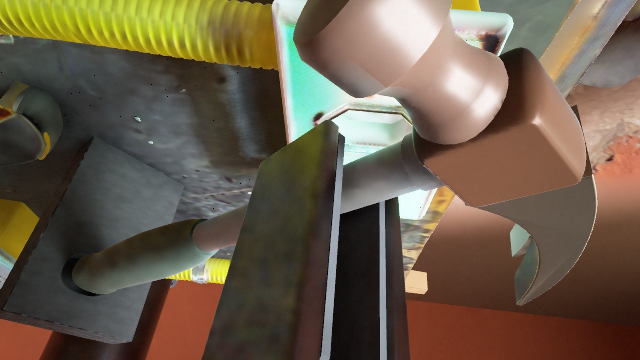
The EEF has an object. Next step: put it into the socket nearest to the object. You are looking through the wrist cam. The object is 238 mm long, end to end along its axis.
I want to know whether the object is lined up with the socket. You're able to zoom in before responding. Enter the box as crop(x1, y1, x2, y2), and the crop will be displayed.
crop(0, 170, 190, 360)
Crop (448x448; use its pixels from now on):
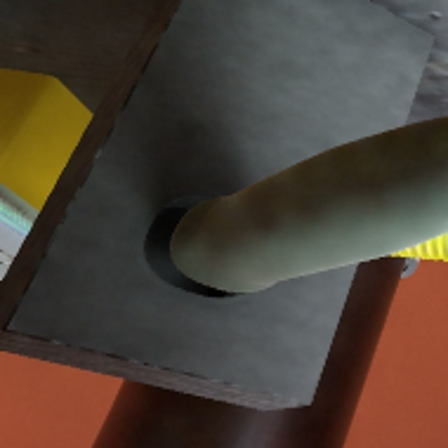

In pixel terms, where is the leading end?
[228, 247]

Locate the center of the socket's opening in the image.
[210, 246]

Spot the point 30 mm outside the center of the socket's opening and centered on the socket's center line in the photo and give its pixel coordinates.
[267, 225]

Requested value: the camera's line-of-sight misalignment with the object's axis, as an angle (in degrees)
17°

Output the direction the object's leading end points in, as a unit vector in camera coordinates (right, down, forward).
[-0.70, 0.27, 0.66]

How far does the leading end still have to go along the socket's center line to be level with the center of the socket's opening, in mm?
8.9 mm

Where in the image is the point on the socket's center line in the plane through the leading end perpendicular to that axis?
[226, 240]

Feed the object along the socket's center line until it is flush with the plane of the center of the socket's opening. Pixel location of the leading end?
[212, 252]

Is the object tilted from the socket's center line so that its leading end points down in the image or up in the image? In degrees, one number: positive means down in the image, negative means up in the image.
0

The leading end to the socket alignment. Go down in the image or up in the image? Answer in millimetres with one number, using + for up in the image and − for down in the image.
1.5

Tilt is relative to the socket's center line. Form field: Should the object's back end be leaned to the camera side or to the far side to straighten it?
The back end should be leaned 7° to the far side.
